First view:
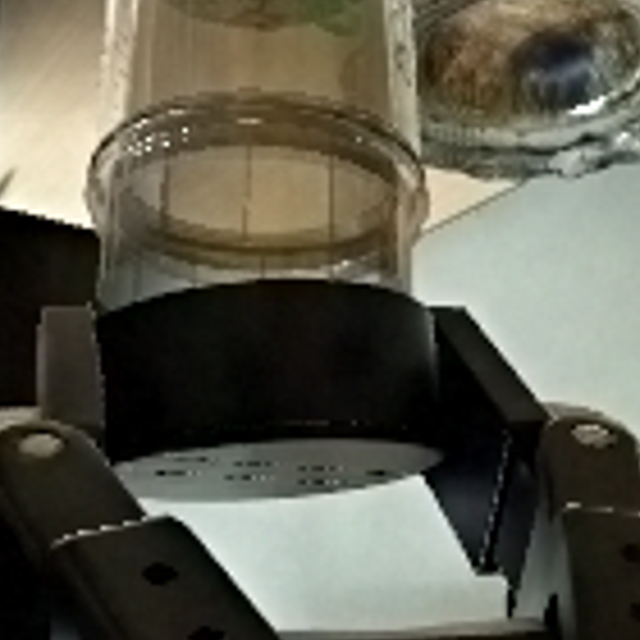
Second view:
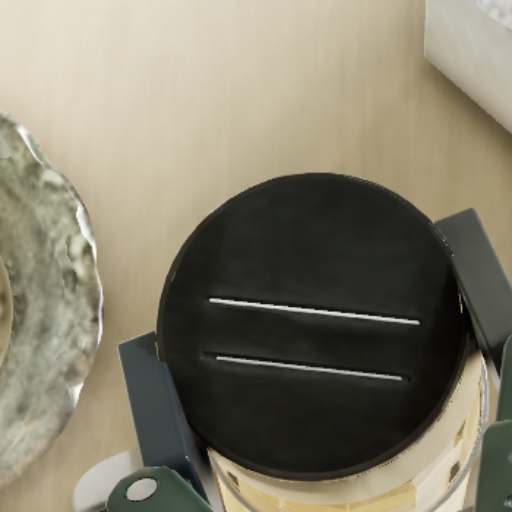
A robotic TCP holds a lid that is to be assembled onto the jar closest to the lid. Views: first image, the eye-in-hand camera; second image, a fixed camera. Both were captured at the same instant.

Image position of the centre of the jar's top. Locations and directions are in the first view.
(254, 302)
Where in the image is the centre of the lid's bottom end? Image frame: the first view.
(254, 335)
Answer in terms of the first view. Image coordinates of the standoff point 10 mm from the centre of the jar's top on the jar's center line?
(251, 372)
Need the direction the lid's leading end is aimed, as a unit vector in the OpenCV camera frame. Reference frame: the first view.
[-0.02, -0.97, 0.24]
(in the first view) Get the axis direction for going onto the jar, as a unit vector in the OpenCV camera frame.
[0.09, -0.96, 0.26]
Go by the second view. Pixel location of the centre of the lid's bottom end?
(328, 352)
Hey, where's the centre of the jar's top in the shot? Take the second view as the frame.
(341, 377)
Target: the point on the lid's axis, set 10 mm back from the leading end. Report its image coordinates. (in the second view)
(319, 338)
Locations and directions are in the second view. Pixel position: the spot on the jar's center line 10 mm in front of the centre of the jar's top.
(341, 362)
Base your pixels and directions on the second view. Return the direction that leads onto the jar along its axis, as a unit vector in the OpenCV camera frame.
[0.02, 0.27, 0.96]
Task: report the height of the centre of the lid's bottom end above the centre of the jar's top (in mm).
3.4 mm
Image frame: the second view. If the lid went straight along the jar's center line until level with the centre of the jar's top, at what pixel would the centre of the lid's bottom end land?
(328, 357)
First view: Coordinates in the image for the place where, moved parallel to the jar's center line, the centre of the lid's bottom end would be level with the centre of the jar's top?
(255, 312)
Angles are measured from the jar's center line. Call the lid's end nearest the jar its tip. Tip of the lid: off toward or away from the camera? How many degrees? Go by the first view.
Toward, 3°
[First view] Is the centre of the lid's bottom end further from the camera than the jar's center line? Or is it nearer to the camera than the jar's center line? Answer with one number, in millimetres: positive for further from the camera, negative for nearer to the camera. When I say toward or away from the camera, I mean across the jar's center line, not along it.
+4.0
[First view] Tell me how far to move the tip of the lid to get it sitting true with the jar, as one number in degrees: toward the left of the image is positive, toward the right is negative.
-6°
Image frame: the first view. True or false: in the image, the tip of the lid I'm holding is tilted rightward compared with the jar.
False
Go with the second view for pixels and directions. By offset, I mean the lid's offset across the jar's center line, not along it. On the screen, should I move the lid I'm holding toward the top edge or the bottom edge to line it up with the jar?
bottom
